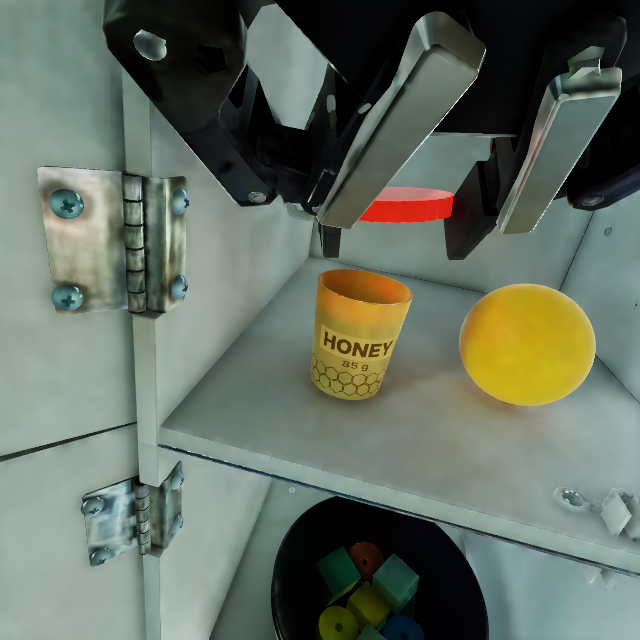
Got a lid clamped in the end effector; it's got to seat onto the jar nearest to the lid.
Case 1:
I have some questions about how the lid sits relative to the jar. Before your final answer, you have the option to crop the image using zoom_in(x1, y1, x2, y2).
zoom_in(210, 120, 470, 380)
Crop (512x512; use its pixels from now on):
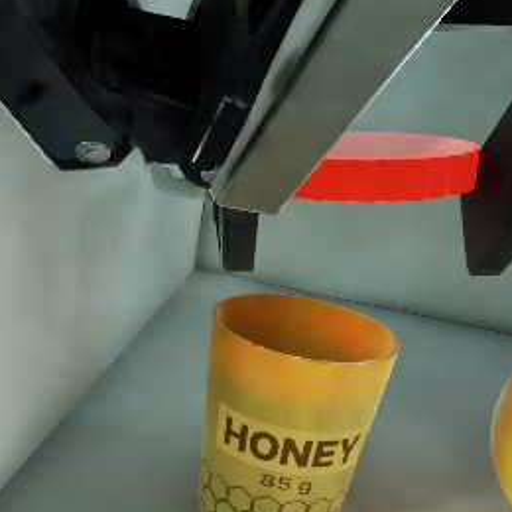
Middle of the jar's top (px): (305, 325)
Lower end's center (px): (355, 181)
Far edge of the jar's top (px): (312, 298)
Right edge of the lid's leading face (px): (477, 183)
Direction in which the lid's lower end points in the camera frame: [0.01, 0.91, 0.41]
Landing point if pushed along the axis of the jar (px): (320, 333)

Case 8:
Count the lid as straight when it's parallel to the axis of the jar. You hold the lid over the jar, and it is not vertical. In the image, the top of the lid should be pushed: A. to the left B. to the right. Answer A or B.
B

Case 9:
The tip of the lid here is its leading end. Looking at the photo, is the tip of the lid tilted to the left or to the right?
To the right.

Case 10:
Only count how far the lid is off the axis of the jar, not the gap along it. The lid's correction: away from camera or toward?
Away from the camera.

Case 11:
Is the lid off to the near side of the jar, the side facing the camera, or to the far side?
near
